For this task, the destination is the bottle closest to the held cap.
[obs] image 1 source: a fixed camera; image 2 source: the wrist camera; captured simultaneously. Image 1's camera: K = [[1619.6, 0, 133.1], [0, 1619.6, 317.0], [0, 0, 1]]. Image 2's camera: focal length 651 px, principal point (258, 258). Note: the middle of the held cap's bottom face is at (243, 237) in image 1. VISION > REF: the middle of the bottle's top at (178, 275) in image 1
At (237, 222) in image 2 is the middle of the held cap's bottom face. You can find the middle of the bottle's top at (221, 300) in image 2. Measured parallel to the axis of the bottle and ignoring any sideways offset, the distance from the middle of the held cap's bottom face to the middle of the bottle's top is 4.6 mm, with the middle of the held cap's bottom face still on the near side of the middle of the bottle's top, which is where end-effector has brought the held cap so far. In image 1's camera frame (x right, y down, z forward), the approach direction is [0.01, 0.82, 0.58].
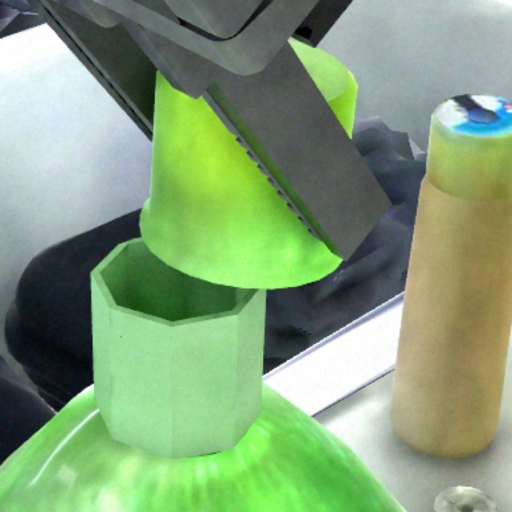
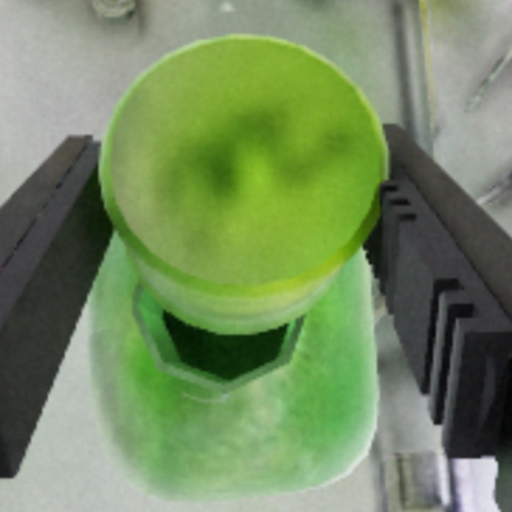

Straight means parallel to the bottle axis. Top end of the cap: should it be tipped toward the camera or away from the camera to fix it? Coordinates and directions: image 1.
toward
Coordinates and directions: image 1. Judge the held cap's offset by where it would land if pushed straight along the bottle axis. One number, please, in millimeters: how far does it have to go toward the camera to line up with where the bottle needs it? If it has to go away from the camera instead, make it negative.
+5.7 mm
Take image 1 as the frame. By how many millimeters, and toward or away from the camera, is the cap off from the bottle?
5.7 mm away from the camera.
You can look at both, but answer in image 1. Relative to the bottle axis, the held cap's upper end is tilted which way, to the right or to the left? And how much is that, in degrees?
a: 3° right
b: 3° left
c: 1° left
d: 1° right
a
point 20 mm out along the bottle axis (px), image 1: (179, 177)
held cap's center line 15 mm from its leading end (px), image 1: (250, 161)
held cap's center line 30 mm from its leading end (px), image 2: (230, 152)
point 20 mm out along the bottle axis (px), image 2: (214, 286)
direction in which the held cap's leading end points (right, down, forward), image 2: [0.00, 0.23, 0.97]
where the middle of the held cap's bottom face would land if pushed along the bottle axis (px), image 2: (238, 228)
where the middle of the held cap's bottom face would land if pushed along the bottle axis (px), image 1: (242, 259)
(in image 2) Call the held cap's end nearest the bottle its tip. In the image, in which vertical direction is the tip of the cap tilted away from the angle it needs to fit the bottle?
Down
